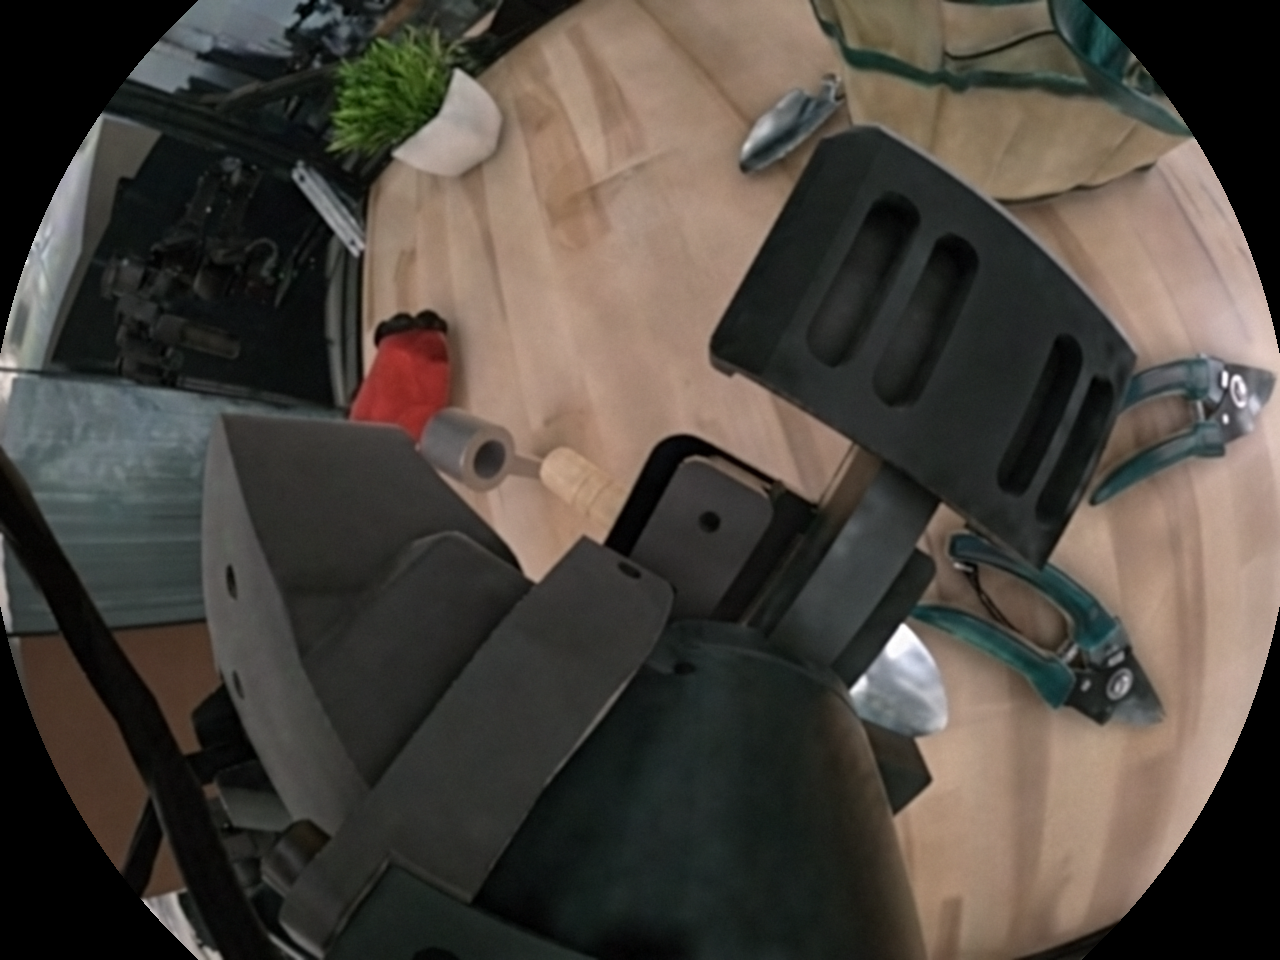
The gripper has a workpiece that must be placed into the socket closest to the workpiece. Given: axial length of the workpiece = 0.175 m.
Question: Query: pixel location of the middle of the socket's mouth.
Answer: (489, 459)
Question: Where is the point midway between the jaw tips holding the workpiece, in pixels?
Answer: (708, 566)
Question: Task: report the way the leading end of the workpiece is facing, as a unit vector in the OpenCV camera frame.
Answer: [-0.78, -0.52, 0.35]
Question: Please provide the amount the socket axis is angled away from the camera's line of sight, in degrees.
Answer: 45°
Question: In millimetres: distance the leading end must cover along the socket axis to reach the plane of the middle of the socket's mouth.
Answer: 30.4 mm
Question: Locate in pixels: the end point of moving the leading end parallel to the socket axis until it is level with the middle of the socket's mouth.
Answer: (500, 440)
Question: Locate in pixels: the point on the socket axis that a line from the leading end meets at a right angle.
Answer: (540, 484)
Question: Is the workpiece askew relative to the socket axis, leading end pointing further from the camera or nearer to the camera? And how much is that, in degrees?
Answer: nearer, 7°
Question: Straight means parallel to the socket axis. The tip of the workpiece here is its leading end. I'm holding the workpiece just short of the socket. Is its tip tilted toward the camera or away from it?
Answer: Toward the camera.
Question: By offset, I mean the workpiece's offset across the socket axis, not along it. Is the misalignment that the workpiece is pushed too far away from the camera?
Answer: Yes
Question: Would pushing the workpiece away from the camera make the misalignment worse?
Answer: Yes
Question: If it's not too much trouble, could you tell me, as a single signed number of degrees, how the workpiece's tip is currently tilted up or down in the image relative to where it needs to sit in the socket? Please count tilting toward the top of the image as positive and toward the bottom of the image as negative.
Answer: +11°
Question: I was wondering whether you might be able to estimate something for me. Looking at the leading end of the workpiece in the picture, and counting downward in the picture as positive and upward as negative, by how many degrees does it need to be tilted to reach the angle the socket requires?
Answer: +11°
